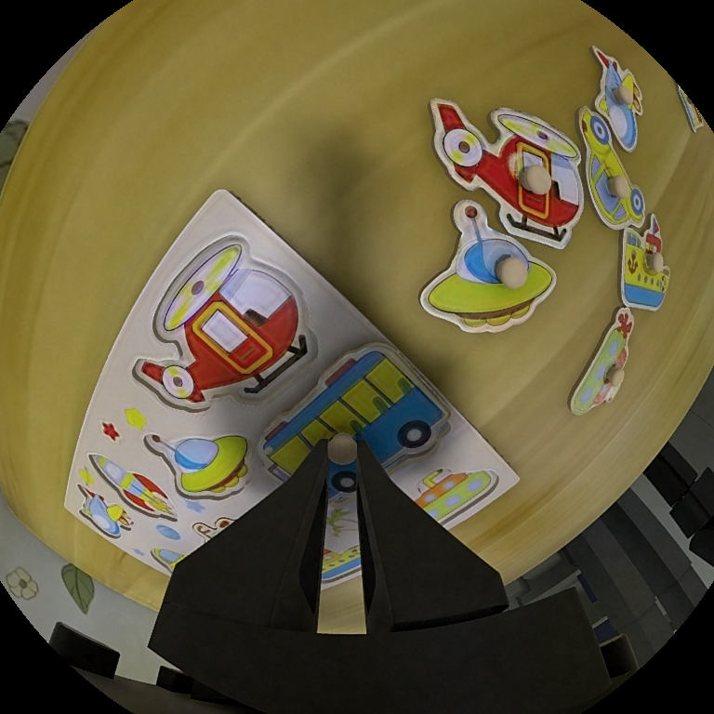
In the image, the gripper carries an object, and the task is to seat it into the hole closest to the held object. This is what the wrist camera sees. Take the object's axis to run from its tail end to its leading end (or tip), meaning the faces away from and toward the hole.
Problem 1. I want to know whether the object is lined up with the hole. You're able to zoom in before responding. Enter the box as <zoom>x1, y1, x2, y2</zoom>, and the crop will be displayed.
<zoom>180, 260, 530, 610</zoom>
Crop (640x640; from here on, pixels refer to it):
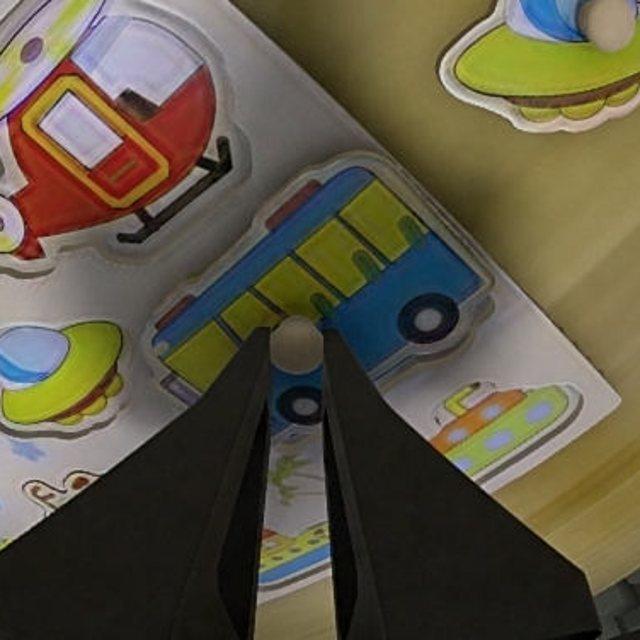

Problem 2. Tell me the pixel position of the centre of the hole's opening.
(324, 359)

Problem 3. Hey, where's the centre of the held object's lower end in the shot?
(300, 326)

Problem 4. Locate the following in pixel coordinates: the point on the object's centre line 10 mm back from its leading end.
(299, 353)

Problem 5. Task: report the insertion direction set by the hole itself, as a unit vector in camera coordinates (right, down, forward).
[-0.10, -0.39, 0.91]

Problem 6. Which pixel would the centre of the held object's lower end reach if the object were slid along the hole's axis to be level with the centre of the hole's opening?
(299, 314)

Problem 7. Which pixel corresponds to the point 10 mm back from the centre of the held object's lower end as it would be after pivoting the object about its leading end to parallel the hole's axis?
(303, 356)

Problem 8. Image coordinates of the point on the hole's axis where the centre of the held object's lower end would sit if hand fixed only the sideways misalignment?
(326, 371)

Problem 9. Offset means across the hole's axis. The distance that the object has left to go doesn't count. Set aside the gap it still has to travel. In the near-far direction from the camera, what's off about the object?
It's too near the camera.

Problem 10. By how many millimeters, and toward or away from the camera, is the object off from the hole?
15.2 mm toward the camera.

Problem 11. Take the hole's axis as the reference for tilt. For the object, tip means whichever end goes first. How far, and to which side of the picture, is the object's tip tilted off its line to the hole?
5° to the right

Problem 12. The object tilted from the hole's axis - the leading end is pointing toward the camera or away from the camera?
away

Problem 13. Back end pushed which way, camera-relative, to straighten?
Away from the camera.

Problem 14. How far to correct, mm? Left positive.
-4.5 mm

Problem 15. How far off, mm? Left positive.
4.5 mm
